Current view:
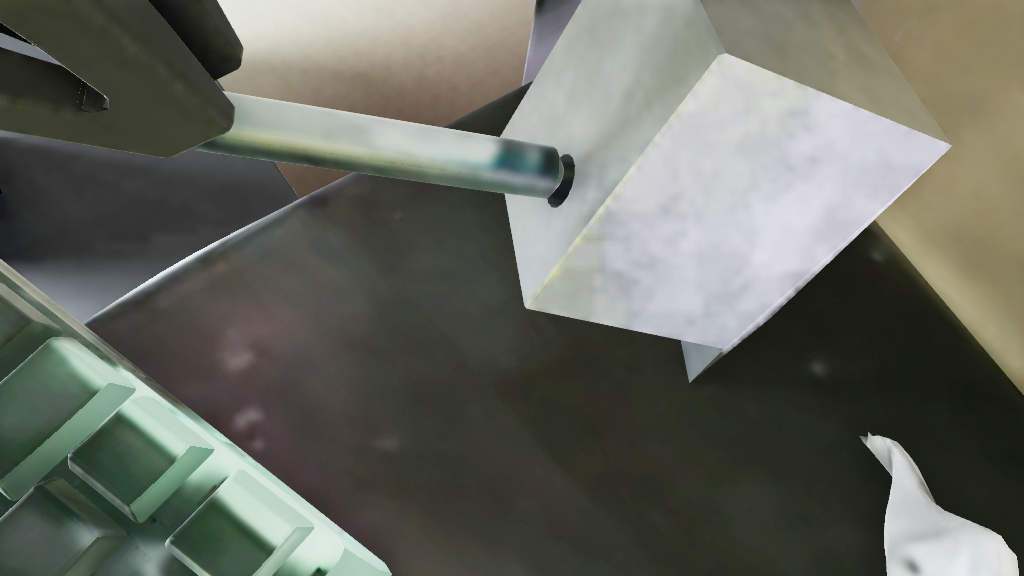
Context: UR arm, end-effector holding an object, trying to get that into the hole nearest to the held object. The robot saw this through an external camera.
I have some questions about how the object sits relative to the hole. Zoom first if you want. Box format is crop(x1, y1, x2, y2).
crop(370, 40, 620, 290)
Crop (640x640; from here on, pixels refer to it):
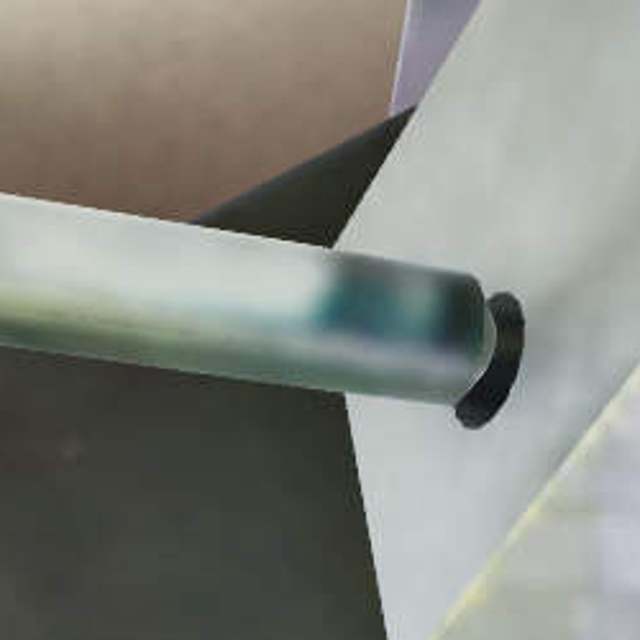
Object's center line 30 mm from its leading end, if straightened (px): [61, 221]

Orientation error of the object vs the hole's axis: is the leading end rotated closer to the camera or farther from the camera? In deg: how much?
Closer, 3°

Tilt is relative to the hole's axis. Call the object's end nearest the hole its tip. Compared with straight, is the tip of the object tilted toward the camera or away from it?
The tip is tilted 3° toward the camera.
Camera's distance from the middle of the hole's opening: 14.3 cm
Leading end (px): [483, 343]
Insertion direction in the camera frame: [0.89, 0.19, 0.42]

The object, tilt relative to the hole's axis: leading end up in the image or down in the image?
Up
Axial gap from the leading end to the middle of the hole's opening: 1.9 mm
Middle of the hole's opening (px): [487, 360]
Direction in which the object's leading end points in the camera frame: [0.93, 0.09, 0.36]
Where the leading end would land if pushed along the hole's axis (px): [507, 350]

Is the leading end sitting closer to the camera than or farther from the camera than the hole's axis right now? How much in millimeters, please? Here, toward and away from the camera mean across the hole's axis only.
Closer, 2.5 mm

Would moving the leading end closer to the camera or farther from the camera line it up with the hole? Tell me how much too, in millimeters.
Farther, 2.5 mm
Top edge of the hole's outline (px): [507, 291]
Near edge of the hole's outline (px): [518, 370]
